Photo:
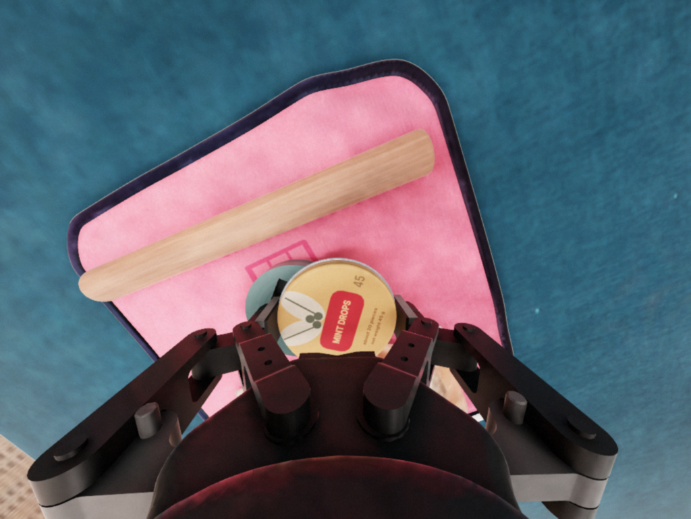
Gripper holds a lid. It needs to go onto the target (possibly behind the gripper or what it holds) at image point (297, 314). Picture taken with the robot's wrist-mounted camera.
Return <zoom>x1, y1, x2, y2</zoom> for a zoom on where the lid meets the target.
<zoom>170, 149, 540, 519</zoom>
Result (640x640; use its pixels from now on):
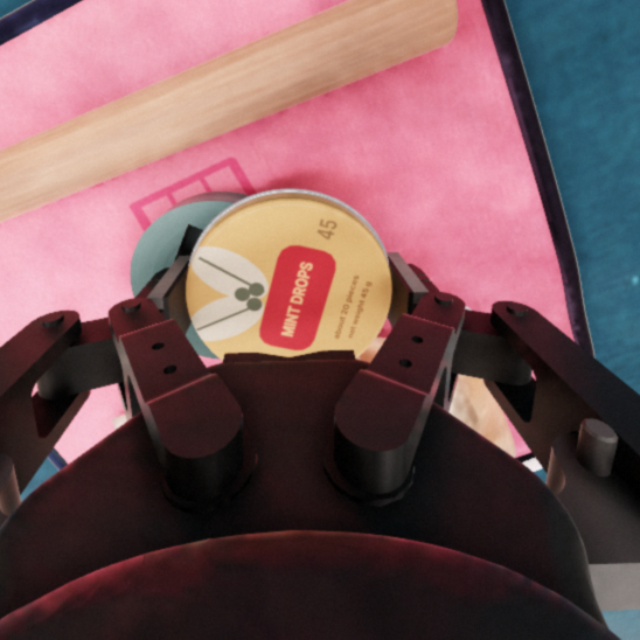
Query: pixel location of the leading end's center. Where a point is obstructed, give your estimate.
[289, 285]
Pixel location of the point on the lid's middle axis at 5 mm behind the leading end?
[289, 292]
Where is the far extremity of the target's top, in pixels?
[202, 357]
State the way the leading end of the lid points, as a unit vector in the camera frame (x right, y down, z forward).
[-0.04, -0.27, 0.96]
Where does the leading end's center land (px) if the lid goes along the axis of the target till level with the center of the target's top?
[290, 276]
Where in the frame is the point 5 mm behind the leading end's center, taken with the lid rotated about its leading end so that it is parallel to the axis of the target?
[289, 292]
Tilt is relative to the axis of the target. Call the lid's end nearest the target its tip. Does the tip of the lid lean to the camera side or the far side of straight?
It leans to the far side, by 2.1°.
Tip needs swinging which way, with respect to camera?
Toward the camera.
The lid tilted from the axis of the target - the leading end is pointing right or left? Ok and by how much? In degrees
Left, 2.6 degrees
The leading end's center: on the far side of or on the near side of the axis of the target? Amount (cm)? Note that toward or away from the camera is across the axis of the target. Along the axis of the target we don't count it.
Near side, 1.27 cm
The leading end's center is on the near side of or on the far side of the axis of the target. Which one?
Near side
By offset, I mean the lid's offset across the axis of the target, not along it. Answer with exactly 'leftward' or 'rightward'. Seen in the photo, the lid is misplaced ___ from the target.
rightward
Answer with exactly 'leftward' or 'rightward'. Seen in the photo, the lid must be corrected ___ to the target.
leftward
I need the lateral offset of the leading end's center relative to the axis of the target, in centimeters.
2.96 cm
